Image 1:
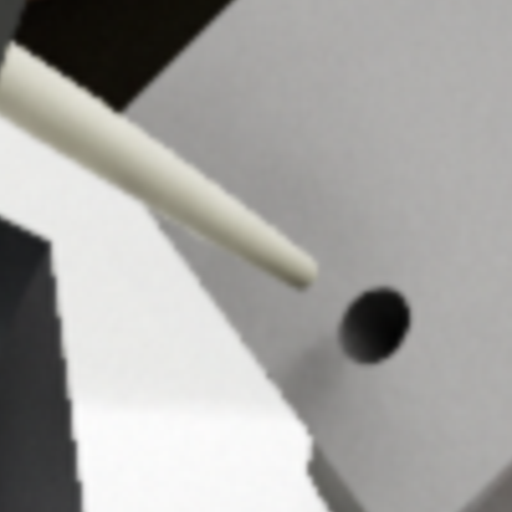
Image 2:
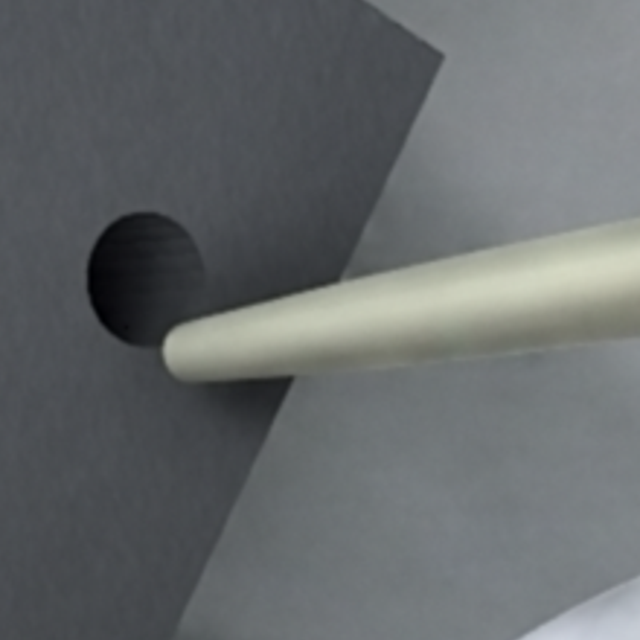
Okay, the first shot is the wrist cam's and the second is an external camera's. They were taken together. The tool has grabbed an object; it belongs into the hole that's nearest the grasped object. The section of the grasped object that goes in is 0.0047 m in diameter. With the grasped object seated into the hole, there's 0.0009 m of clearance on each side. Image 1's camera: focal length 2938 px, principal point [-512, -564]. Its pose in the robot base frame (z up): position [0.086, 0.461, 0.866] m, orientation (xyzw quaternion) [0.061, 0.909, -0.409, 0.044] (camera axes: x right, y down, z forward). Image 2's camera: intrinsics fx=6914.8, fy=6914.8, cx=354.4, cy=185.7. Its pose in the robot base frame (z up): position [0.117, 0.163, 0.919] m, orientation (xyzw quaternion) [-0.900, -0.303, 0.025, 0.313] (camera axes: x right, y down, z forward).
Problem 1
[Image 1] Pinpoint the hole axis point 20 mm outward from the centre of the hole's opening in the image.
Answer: [223, 203]
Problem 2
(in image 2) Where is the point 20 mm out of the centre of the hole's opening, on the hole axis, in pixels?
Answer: [362, 261]
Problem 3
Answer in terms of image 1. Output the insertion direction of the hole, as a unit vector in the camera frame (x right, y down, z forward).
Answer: [0.70, 0.59, 0.40]
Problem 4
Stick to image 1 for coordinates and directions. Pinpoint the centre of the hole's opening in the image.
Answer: [374, 325]
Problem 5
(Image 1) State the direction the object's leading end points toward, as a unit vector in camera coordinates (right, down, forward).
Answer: [0.70, 0.52, 0.49]
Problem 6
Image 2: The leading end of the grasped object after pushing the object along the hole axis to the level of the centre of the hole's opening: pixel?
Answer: [129, 357]
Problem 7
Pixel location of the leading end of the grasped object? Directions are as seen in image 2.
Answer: [182, 354]
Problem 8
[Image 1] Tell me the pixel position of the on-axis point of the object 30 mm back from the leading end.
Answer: [80, 125]
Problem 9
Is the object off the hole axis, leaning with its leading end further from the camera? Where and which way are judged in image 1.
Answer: Yes
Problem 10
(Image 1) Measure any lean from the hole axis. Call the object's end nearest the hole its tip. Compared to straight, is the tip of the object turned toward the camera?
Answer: No
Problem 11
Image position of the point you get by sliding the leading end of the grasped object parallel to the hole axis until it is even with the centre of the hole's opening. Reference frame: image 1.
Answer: [342, 305]
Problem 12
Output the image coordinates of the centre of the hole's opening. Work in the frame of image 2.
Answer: [146, 279]
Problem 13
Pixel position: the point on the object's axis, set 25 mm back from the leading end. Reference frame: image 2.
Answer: [504, 294]
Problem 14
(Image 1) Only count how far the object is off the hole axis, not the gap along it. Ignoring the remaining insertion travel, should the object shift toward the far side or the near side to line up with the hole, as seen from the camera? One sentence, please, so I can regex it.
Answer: It should shift toward the near side.
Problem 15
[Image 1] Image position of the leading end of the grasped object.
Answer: [305, 275]
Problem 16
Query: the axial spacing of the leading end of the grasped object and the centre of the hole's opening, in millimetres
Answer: 5.1 mm
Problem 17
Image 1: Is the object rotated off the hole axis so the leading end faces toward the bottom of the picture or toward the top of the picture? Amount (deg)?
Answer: Up, 3°
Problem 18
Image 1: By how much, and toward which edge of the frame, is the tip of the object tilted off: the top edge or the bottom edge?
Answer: 3° toward the top edge
